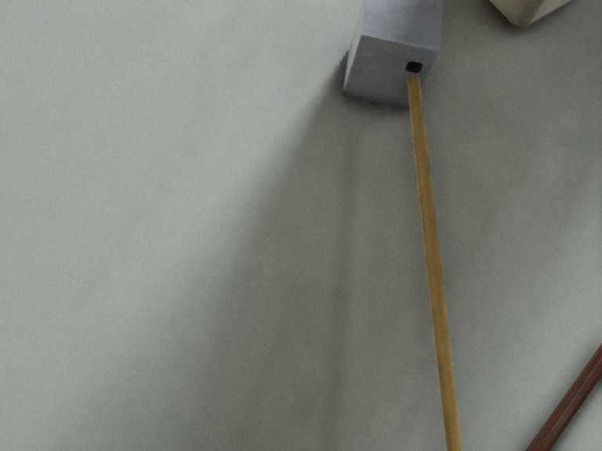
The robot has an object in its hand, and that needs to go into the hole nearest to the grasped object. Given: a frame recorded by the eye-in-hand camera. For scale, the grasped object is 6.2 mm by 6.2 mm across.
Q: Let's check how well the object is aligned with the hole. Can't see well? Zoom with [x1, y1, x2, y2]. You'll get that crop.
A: [360, 40, 460, 140]
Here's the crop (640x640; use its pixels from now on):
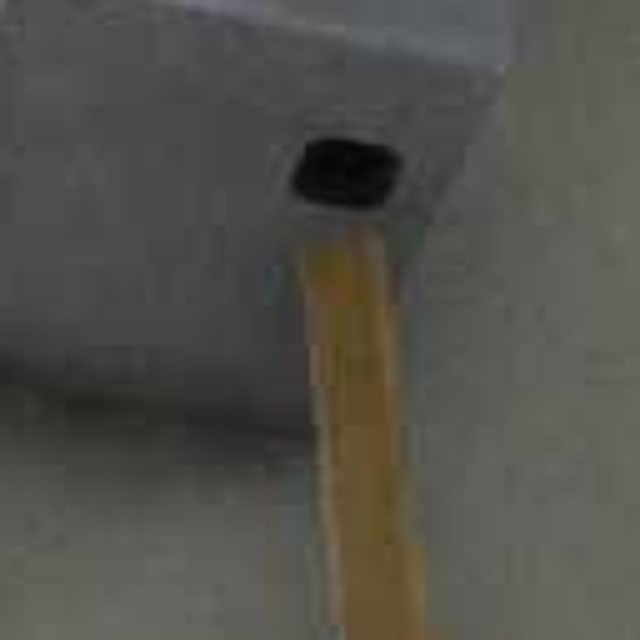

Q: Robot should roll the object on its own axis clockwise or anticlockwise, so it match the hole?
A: clockwise

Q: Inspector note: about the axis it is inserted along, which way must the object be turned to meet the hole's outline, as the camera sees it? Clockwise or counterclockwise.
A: clockwise

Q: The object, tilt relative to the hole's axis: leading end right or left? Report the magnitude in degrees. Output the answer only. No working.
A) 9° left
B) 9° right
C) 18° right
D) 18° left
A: A

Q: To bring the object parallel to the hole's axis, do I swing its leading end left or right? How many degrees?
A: Right, 9°

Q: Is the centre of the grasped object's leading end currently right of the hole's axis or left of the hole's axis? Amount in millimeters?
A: Right, 0.3 mm

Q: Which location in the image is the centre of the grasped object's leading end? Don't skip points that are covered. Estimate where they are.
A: x=342, y=258

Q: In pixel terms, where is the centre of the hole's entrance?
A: x=346, y=174

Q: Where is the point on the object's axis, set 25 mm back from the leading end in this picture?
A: x=370, y=514

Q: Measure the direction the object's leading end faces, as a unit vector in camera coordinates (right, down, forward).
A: [0.01, -0.88, 0.48]

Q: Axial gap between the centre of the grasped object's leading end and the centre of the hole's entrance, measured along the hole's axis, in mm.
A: 8.5 mm

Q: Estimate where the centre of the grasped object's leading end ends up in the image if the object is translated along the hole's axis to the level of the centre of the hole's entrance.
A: x=350, y=170

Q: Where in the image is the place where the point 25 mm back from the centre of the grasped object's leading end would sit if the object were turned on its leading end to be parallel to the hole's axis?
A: x=317, y=530

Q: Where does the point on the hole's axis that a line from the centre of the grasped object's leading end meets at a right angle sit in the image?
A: x=338, y=262

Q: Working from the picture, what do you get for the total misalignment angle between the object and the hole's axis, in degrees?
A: 10°
